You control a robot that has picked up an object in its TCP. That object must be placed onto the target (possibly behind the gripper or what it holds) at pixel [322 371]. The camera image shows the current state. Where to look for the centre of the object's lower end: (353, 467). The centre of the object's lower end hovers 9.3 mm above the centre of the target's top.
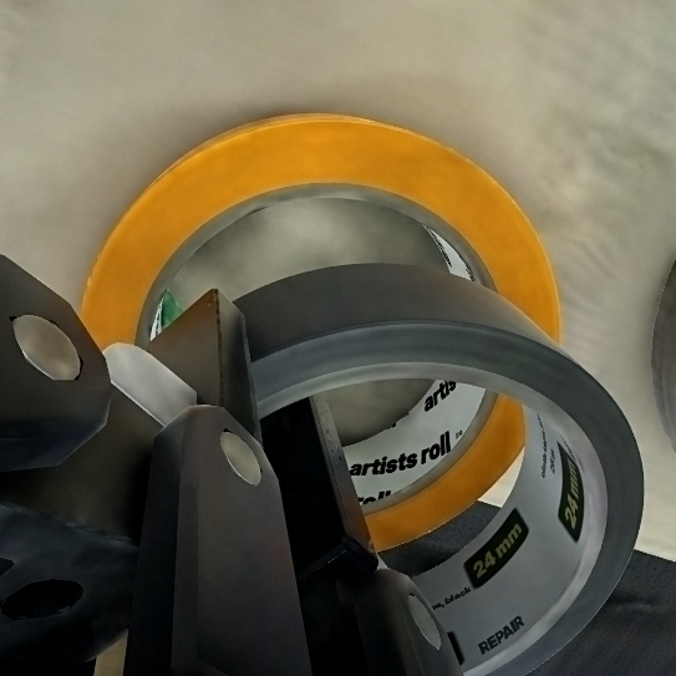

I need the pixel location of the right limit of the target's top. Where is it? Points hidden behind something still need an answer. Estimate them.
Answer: (563, 310)
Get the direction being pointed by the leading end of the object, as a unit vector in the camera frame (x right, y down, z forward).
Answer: [-0.08, -0.38, 0.92]
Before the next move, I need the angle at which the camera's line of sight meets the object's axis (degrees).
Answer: 43 degrees
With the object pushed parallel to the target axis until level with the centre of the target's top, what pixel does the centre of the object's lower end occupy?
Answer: (346, 441)
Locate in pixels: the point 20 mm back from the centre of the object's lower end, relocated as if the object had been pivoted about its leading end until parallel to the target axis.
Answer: (372, 538)
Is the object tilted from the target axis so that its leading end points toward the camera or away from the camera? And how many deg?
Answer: toward, 5 degrees
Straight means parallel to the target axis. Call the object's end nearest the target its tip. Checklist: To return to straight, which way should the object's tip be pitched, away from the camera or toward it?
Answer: The tip should be pitched 5° away from the camera.
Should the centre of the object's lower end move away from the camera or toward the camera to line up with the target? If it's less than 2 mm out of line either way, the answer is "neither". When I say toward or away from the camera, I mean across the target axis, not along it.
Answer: toward
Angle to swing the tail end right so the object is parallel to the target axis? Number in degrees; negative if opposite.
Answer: -1
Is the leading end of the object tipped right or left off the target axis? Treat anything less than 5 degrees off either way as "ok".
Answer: ok
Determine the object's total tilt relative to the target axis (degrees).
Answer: 5 degrees
